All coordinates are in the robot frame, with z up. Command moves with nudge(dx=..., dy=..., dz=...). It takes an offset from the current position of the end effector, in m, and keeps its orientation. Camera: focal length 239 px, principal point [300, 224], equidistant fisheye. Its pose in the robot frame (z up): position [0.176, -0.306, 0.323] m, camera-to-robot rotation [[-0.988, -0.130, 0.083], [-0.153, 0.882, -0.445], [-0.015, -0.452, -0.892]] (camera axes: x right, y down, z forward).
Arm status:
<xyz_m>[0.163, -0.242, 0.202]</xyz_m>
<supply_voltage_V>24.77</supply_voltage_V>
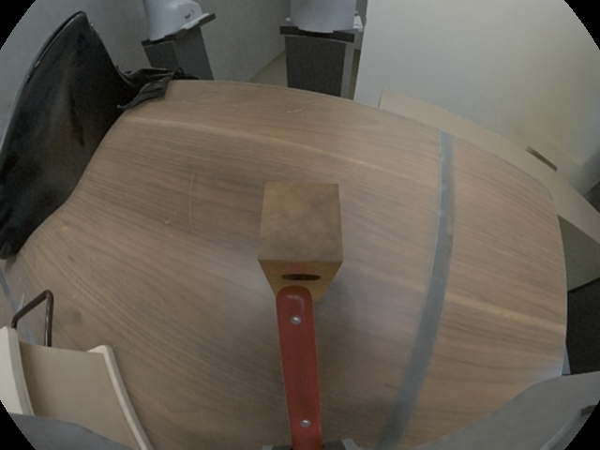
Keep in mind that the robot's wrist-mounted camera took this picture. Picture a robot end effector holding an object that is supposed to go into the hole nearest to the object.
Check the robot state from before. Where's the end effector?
[0.163, -0.242, 0.202]
